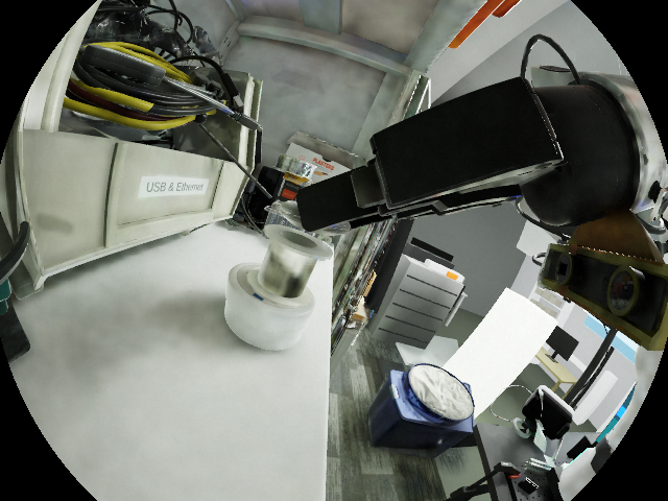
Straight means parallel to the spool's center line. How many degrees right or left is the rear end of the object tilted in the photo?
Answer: 4° left.
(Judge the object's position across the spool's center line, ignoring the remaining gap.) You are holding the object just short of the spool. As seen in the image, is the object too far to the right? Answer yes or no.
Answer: Yes
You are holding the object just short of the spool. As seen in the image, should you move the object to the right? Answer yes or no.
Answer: No
